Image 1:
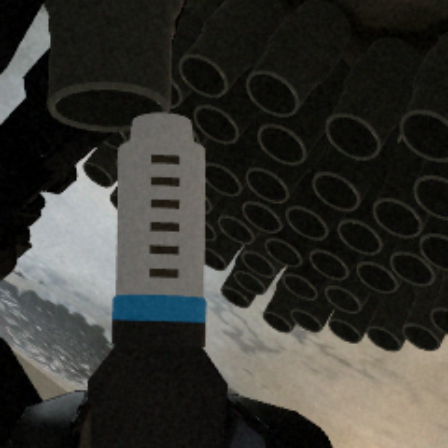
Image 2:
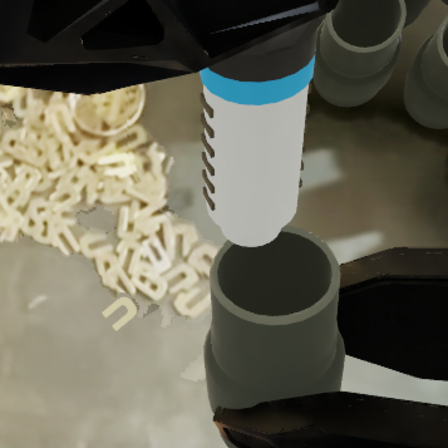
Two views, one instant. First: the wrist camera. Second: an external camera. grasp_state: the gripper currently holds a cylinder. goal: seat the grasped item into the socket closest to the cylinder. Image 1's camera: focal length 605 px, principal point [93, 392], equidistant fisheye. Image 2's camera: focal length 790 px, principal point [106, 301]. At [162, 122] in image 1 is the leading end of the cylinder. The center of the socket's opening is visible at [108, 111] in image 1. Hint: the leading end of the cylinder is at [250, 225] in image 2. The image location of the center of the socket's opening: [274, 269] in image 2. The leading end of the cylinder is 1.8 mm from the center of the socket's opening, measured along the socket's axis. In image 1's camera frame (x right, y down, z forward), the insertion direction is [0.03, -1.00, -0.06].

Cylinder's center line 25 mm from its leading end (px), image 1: [160, 266]
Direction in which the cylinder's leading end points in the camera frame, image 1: [0.02, -0.99, -0.12]
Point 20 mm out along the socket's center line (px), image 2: [272, 180]
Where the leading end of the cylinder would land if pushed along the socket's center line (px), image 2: [251, 232]
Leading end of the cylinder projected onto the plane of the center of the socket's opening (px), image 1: [162, 112]
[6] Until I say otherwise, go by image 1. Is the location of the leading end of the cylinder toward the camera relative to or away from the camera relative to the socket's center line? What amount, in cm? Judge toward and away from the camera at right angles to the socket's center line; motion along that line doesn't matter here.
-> 0.02 cm toward
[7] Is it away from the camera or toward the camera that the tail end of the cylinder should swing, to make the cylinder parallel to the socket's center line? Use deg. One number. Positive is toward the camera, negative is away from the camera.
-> 3.7
